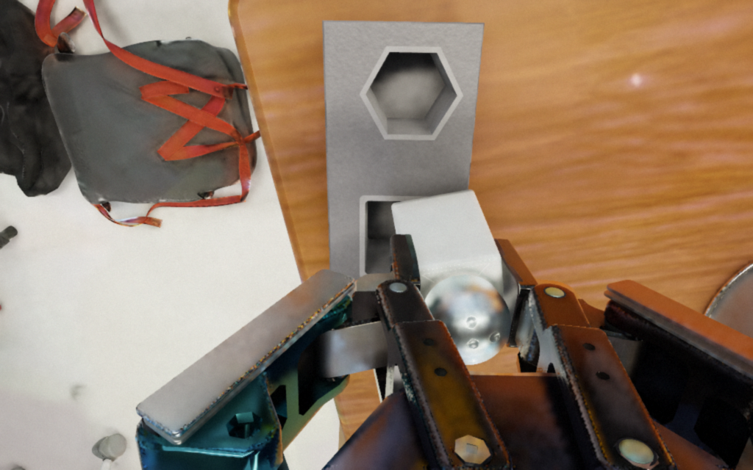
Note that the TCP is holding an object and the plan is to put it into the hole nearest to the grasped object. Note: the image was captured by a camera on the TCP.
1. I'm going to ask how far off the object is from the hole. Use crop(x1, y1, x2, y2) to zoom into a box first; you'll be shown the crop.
crop(290, 170, 540, 420)
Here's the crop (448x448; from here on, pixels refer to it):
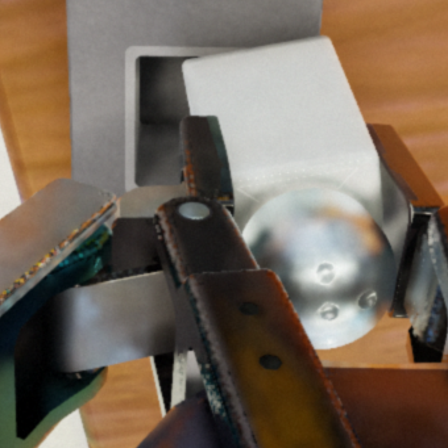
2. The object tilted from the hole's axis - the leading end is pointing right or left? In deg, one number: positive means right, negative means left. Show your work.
Leading end at (264, 113)
50 mm back along its center line: (298, 217)
If it were straight, that would be at (293, 220)
The difference has a component of 5.5 px right
At about 5.44 px/mm, that's 5.5 / 5.44 = 1.0 mm
Its back end leans asin(1.0 / 50) = 1° that way, so its leading end points left
Answer: -1
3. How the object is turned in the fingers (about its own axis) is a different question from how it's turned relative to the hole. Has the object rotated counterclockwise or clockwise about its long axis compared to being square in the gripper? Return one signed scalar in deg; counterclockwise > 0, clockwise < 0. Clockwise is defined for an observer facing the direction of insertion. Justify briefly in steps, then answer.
Across its leading end, its midline runs from (193, 125) to (336, 100)
Square in the fingers, that would run from (192, 111) to (336, 115)
So it's rolled about 13° counterclockwise
Answer: +13
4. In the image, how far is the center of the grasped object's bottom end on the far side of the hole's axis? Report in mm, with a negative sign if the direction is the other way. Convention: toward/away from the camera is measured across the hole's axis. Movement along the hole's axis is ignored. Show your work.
Leading end at (264, 113), hole at (207, 124)
Gap along the axis ≈ 2.4 mm
Pushed straight in, it lands at (263, 109)
Its miss has a component of 4.8 px to the near side
Scale that way ≈ 3.73 px/mm
Offset = 4.8 / 3.73 = 1.3 mm
Answer: -1.3
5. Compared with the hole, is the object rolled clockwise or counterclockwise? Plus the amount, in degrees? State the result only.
Counterclockwise, 11°
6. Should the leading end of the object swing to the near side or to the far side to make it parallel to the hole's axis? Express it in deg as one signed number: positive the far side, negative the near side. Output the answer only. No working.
-1
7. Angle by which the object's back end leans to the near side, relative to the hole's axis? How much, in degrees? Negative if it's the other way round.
+1
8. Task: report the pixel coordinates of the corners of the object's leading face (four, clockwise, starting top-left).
(180, 59), (328, 32), (343, 165), (204, 188)
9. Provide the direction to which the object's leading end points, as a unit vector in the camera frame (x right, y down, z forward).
[-0.01, -0.39, 0.92]
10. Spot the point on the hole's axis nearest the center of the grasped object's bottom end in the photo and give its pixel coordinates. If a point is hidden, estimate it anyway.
(207, 128)
